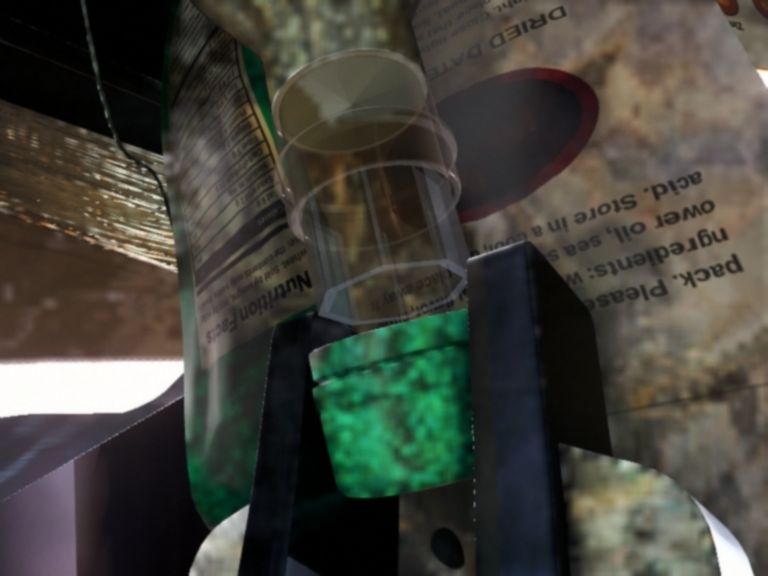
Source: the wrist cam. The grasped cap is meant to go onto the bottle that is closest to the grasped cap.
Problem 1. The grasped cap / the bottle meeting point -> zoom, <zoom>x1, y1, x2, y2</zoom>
<zoom>170, 190, 530, 550</zoom>
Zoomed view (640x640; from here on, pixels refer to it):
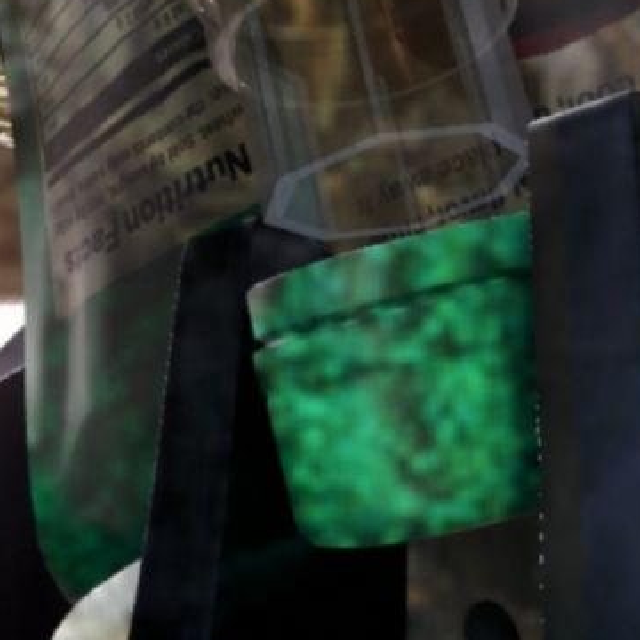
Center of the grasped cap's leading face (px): (418, 251)
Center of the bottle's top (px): (401, 187)
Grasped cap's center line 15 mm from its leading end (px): (471, 462)
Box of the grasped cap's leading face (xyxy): [245, 204, 590, 294]
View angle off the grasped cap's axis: 85°
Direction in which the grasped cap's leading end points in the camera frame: [-0.24, -0.96, 0.15]
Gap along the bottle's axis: 5.1 mm
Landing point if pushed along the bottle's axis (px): (403, 186)
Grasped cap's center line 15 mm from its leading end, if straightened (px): (468, 462)
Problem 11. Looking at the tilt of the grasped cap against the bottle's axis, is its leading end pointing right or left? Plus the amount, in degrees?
Left, 1°
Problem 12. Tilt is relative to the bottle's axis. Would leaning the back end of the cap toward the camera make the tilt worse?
No
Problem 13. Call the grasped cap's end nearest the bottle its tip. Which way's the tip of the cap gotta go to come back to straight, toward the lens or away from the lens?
Away
